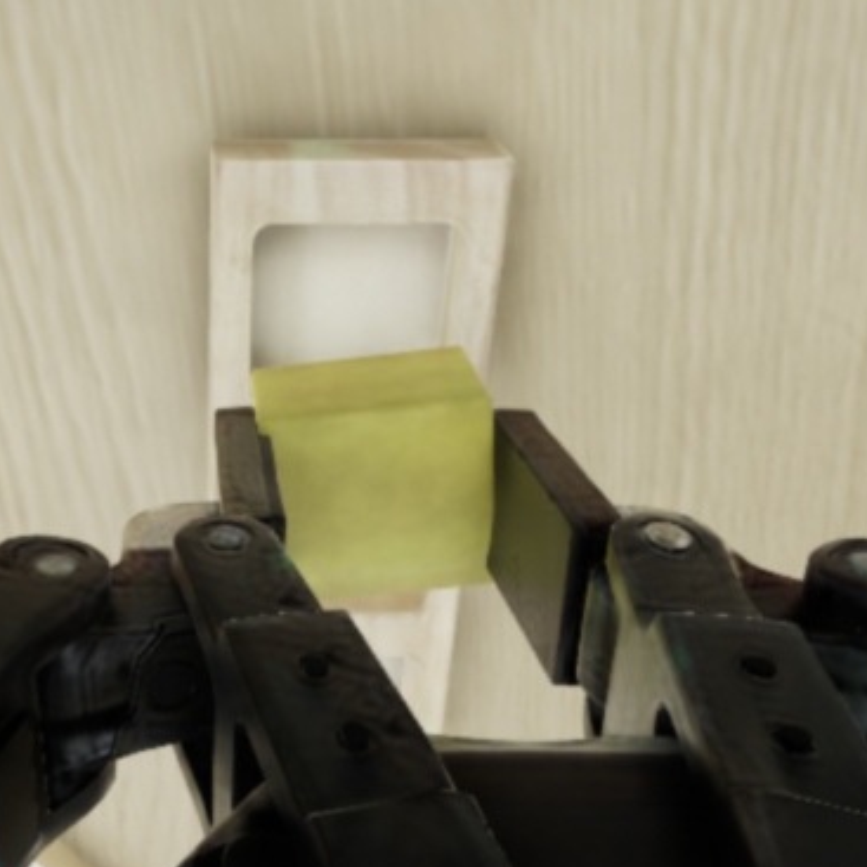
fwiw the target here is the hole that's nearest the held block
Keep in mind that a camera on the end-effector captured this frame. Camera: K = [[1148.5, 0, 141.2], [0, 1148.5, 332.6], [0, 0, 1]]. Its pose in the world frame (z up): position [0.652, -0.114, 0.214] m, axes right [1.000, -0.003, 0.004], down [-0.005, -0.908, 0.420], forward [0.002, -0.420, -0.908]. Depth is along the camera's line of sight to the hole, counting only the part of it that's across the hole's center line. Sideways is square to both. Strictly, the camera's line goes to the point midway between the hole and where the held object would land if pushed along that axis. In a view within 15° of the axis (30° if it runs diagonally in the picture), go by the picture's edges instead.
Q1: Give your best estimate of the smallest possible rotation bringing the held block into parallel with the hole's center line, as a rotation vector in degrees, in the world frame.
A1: [0, 1, 0]
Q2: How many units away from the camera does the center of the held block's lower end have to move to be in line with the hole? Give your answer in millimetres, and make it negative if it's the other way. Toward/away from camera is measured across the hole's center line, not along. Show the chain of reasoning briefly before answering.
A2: Leading end at (361, 444), hole at (353, 319)
Gap along the axis ≈ 49.2 mm
Pushed straight in, it lands at (315, 313)
Its miss has a component of 19.0 px nearer to the camera
Scale that way ≈ 4.73 px/mm
Offset = 19.0 / 4.73 = 4.0 mm
Answer: 4.0
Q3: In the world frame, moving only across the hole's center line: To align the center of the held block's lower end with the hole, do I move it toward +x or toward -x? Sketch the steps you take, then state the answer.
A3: Move to the right ≈ 6.3 mm, along [0.92, 0.39, 0.00]
Move further from the camera ≈ 4.0 mm, along [0.39, -0.92, 0.00]
x: 6.3 × 0.92 + 4.0 × 0.39 = 7.4 mm
Answer: +x
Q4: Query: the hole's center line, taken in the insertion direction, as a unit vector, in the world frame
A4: [0.00, 0.00, -1.00]
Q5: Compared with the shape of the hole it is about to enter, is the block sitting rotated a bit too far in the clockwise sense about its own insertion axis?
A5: No
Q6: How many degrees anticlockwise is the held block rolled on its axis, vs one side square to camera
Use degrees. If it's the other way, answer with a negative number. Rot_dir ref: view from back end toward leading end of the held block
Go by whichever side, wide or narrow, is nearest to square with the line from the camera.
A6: -11
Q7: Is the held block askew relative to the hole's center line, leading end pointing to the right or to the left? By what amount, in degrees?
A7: right, 1°
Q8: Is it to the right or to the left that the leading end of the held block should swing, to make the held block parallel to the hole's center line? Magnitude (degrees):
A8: left, 1°
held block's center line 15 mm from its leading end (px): (378, 499)
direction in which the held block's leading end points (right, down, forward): [0.02, -0.42, 0.91]
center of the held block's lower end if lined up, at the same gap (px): (409, 451)
